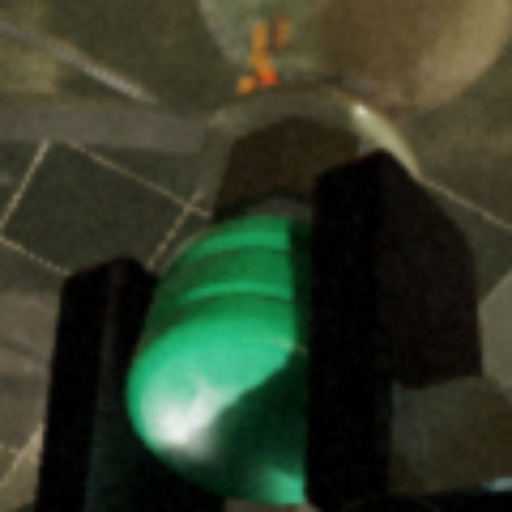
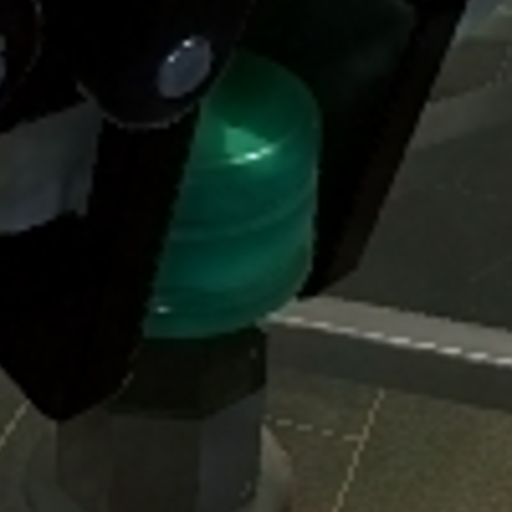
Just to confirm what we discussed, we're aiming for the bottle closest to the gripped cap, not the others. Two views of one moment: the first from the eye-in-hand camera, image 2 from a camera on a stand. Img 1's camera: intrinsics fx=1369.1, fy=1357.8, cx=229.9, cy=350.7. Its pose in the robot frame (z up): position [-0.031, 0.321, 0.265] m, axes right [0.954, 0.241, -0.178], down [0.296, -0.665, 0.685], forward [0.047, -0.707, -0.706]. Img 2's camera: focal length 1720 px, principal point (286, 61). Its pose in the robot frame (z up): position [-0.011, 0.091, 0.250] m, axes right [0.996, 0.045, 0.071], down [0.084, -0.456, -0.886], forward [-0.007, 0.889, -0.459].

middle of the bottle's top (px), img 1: (288, 262)
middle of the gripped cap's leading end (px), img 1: (280, 309)
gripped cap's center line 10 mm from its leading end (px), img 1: (264, 375)
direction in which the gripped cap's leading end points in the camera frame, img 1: [0.18, -0.69, 0.70]
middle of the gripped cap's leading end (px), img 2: (172, 256)
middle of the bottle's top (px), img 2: (165, 352)
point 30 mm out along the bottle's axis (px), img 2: (178, 71)
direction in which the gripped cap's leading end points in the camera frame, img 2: [-0.07, 0.88, 0.46]
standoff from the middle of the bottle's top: 9.7 mm
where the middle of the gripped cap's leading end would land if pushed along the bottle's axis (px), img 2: (167, 341)
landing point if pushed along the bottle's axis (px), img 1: (293, 251)
